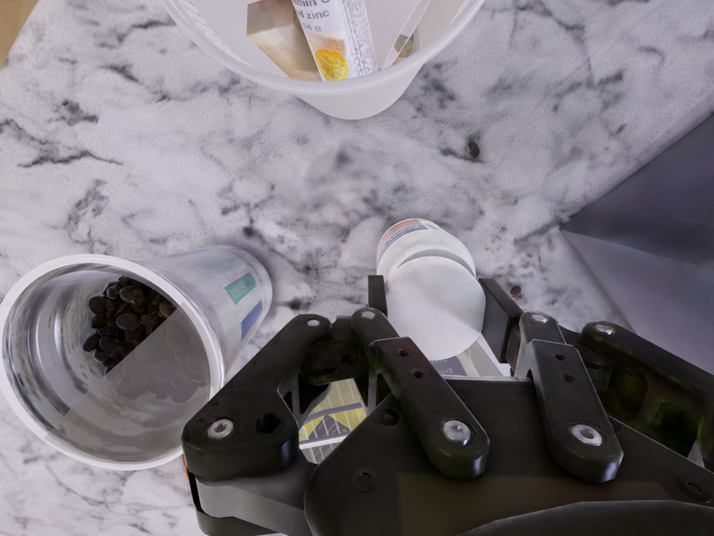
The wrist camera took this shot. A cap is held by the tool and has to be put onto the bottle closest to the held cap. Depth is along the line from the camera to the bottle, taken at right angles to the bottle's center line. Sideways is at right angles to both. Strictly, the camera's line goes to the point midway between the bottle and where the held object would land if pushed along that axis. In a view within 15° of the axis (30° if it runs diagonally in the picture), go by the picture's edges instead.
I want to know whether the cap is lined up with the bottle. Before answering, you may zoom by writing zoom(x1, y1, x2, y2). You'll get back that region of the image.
zoom(350, 210, 520, 380)
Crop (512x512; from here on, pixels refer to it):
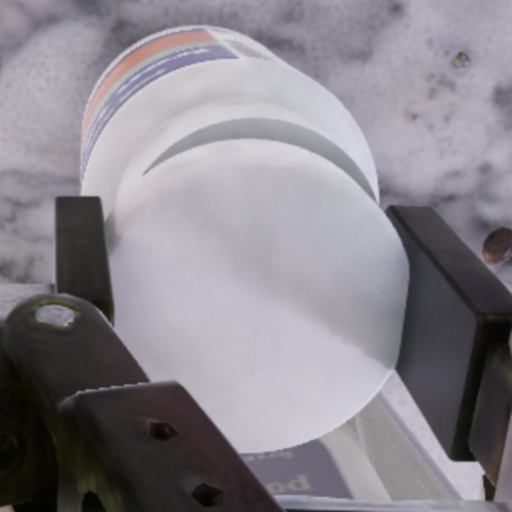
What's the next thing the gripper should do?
Tilt the cap's tail end 4° to the near side, pivoting on its leading end. Shift the cap 3.9 mm right and 4.0 mm to the near side. Then guide it straight on.
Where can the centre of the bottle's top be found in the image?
(250, 247)
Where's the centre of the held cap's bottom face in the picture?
(239, 284)
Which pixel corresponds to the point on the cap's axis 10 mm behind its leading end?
(250, 311)
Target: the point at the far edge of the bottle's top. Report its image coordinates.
(302, 360)
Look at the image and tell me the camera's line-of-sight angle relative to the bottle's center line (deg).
19
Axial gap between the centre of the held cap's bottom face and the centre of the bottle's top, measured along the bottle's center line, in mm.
2.2 mm
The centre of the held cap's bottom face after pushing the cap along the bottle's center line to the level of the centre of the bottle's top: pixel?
(237, 280)
